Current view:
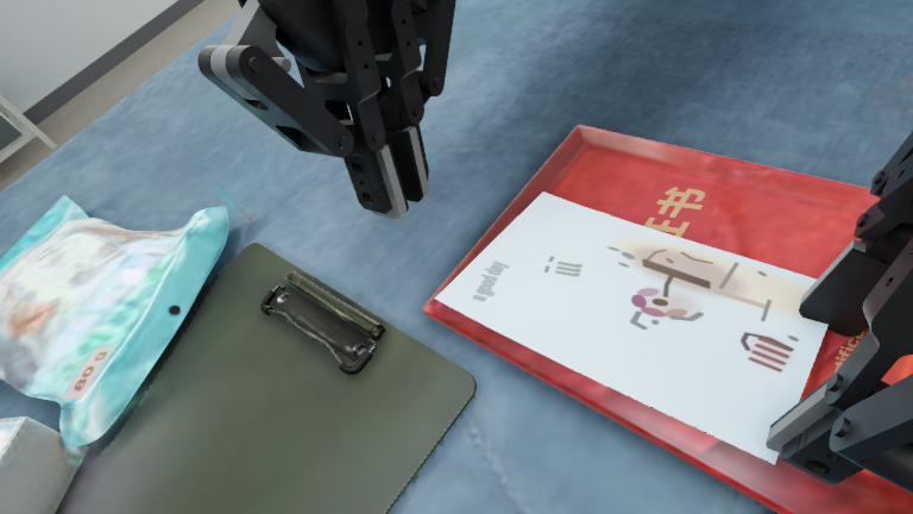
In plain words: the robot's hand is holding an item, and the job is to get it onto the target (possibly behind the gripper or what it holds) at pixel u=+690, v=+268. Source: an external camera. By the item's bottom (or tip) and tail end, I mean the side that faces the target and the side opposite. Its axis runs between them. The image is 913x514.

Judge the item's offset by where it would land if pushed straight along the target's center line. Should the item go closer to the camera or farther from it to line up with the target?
Farther
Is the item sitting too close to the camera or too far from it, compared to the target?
Too close
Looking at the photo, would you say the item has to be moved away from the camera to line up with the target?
Yes
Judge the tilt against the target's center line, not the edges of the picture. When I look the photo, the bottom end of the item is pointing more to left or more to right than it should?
left
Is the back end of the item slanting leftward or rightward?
It slants rightward.
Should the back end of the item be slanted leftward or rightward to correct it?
It should be slanted leftward.
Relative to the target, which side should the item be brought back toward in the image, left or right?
Right
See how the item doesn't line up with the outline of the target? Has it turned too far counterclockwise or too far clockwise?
counterclockwise
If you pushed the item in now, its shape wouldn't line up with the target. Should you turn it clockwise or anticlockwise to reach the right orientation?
Turn it clockwise.
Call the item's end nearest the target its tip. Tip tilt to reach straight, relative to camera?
10° away from the camera.
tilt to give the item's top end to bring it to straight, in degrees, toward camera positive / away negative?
+10°
